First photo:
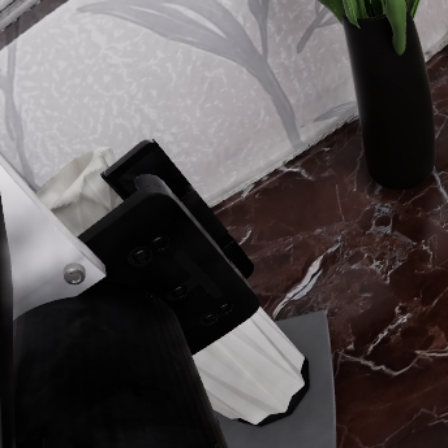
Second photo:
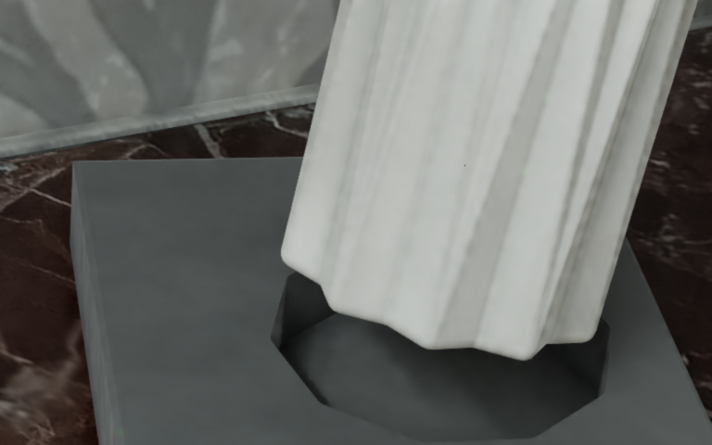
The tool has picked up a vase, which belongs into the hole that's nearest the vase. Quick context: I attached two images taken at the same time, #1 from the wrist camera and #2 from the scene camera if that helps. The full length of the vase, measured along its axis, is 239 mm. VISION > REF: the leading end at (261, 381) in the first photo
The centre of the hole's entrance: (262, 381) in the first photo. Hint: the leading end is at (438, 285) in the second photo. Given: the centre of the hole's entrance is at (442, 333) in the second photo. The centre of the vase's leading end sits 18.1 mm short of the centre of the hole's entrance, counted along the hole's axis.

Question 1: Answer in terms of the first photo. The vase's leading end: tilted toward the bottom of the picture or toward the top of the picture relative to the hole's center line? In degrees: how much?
12° down

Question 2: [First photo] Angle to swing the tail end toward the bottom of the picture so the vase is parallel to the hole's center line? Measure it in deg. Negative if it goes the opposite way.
12

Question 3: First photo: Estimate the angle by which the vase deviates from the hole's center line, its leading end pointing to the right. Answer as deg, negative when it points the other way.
7

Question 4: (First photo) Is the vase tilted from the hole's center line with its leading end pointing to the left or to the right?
right

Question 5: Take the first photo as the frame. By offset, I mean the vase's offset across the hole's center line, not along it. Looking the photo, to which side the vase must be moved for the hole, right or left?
Left

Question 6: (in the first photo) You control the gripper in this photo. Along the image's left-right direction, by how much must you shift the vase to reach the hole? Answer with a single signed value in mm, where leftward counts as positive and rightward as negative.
+3 mm

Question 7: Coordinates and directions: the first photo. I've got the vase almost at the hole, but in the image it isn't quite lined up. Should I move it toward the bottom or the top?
top

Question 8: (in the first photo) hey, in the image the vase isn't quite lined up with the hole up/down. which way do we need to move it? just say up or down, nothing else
up
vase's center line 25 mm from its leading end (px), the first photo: (249, 371)
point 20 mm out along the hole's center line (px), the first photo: (256, 376)
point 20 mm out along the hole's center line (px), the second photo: (451, 269)
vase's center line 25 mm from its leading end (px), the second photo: (462, 195)
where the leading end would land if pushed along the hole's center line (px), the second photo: (430, 342)
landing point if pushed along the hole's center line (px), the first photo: (266, 384)
